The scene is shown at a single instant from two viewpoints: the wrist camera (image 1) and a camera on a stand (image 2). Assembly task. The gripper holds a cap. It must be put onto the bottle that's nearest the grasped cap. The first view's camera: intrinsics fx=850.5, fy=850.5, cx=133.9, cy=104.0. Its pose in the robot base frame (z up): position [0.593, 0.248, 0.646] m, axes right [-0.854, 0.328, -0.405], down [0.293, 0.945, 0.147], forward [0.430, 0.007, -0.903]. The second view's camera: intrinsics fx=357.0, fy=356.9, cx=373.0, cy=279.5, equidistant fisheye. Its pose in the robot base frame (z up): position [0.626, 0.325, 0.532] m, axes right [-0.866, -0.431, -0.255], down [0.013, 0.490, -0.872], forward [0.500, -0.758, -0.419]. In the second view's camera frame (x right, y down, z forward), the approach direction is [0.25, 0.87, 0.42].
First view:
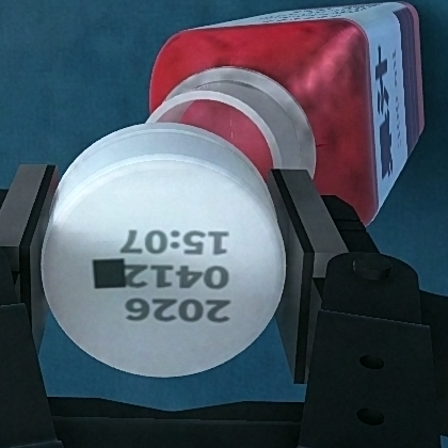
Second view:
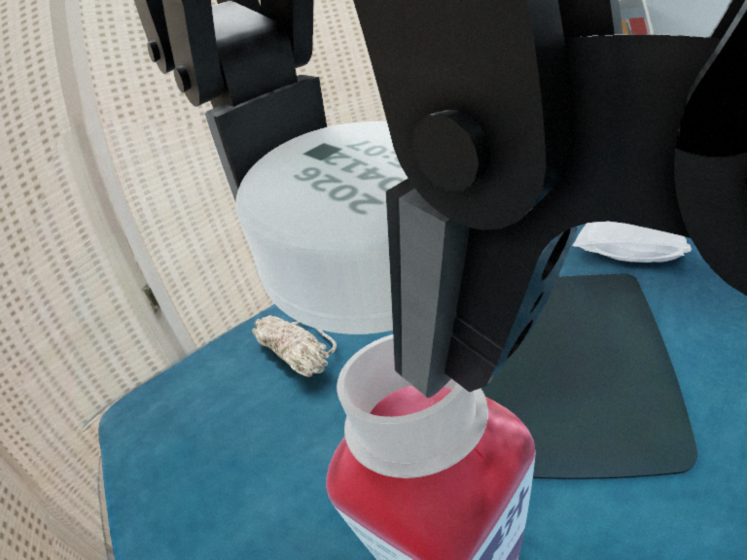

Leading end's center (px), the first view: [161, 229]
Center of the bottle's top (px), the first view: [206, 167]
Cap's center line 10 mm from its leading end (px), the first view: [162, 254]
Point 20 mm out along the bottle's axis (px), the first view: [172, 189]
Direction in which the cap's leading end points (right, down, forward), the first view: [0.02, -0.28, 0.96]
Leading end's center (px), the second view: [364, 245]
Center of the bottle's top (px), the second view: [401, 370]
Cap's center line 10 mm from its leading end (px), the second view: [359, 201]
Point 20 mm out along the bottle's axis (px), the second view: [382, 302]
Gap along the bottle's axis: 35.5 mm
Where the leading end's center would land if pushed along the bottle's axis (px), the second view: [405, 383]
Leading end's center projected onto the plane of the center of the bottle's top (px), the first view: [223, 183]
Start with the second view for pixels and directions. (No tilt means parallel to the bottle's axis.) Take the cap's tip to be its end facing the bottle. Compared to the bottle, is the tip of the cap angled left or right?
Left.
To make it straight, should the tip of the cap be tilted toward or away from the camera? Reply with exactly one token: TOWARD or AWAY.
TOWARD
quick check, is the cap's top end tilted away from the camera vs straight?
no
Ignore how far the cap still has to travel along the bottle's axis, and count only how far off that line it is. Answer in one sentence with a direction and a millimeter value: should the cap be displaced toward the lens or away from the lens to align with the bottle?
It should be displaced 5.1 mm away from the lens.
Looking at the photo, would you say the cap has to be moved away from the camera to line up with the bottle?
Yes
